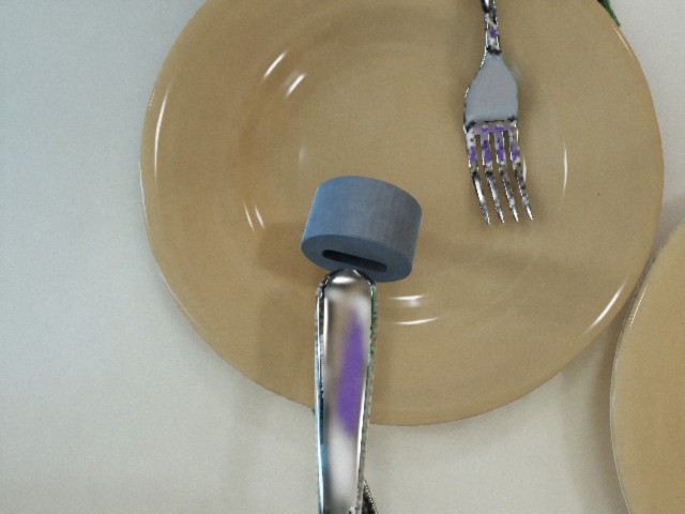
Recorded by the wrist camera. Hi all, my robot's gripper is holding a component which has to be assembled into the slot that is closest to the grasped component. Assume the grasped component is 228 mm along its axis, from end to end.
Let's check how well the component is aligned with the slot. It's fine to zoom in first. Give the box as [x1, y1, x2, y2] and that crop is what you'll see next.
[170, 140, 500, 470]
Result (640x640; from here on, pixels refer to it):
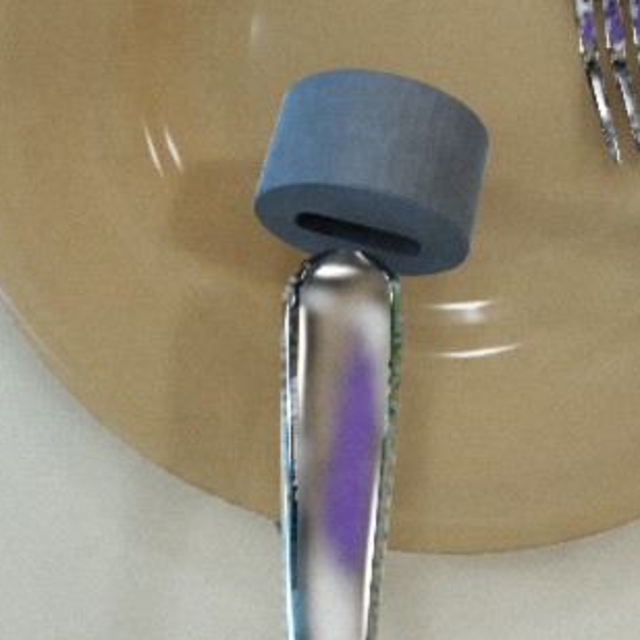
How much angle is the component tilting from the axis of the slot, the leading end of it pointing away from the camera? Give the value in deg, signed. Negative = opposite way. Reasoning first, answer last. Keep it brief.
If it were straight, the component would be seen about 70° from end-on
It's seen about 74° from end-on
Its back end leans 74 - 70 = 4° further from the camera, so its leading end points nearer to the camera
So: -4
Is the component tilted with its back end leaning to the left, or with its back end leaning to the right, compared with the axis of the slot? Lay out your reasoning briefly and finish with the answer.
Leading end at [346, 253]
30 mm back along its center line: [338, 447]
If it were straight, that would be at [300, 440]
The difference has a component of 39.0 px to the right
At about 6.78 px/mm, that's 39.0 / 6.78 = 5.8 mm
Its back end leans asin(5.8 / 30) = 11° that way, so its leading end points to the left
So: right
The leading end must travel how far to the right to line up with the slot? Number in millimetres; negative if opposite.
1.3
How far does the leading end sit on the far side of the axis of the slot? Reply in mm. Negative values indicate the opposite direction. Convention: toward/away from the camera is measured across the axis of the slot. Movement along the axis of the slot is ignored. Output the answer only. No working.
-5.9
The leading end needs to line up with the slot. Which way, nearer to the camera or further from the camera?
further
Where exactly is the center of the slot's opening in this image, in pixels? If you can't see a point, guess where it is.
[358, 234]
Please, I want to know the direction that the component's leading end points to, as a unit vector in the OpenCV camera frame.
[0.04, -0.95, 0.31]
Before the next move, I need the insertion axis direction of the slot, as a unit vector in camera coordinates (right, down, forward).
[0.23, -0.90, 0.36]
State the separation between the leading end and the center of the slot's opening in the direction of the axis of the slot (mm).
6.0 mm
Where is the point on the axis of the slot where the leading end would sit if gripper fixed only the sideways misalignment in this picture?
[351, 266]
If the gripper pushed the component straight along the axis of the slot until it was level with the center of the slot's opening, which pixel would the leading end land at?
[354, 219]
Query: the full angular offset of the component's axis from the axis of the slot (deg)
11 degrees
